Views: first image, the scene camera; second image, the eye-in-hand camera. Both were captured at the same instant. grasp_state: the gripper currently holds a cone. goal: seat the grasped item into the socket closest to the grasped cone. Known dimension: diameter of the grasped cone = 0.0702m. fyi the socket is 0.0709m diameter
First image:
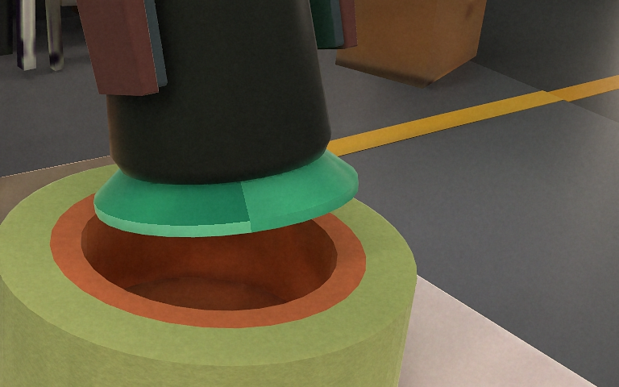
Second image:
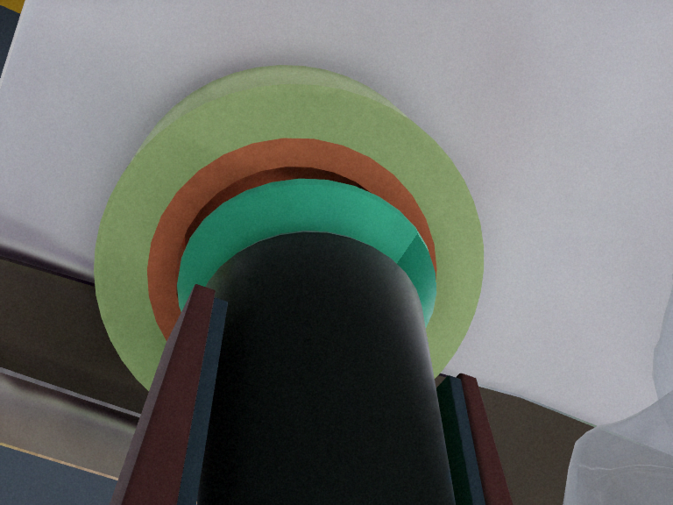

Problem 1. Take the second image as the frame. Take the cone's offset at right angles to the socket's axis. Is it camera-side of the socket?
Yes.
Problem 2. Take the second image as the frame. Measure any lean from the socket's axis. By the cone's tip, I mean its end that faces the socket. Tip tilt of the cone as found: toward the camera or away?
As found, the tip is tilted 12.8° toward the camera.
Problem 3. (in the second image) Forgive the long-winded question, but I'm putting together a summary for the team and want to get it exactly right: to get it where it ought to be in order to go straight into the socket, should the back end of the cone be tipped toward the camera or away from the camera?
Toward
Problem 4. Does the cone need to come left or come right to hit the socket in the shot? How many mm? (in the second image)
Left, 3 mm
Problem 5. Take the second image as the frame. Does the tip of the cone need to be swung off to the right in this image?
No.
